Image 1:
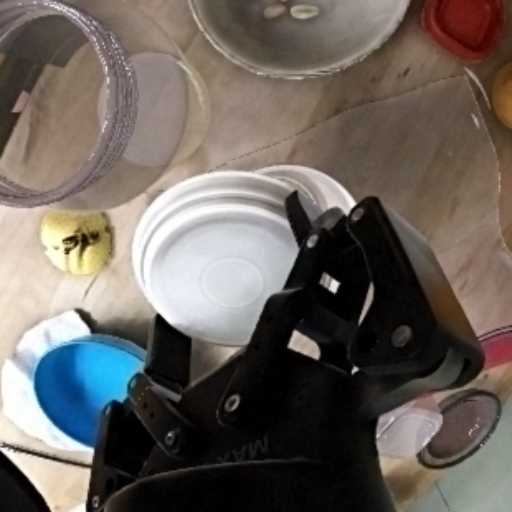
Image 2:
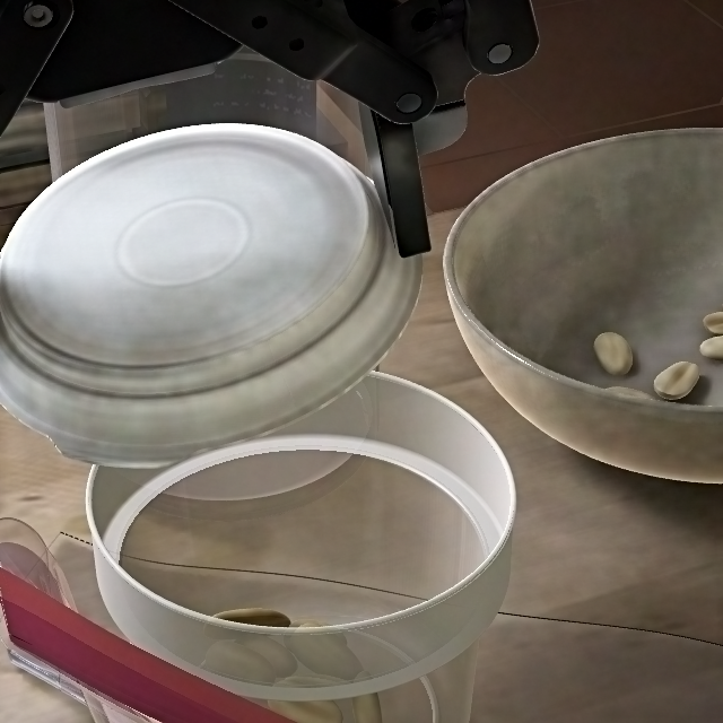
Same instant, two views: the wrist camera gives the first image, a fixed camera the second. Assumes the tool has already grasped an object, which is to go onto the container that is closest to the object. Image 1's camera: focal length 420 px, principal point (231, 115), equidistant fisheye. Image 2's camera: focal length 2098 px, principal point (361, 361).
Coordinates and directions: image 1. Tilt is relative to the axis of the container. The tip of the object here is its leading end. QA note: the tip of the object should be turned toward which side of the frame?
Left

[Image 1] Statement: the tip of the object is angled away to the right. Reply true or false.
true

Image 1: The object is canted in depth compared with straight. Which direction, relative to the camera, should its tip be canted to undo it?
Away from the camera

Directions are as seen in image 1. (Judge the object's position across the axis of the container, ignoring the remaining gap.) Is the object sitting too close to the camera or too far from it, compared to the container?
Too close

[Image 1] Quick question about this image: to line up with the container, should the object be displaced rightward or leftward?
It should be displaced rightward.

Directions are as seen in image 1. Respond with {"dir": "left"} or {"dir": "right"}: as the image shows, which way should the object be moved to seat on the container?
{"dir": "right"}

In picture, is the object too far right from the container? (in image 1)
No
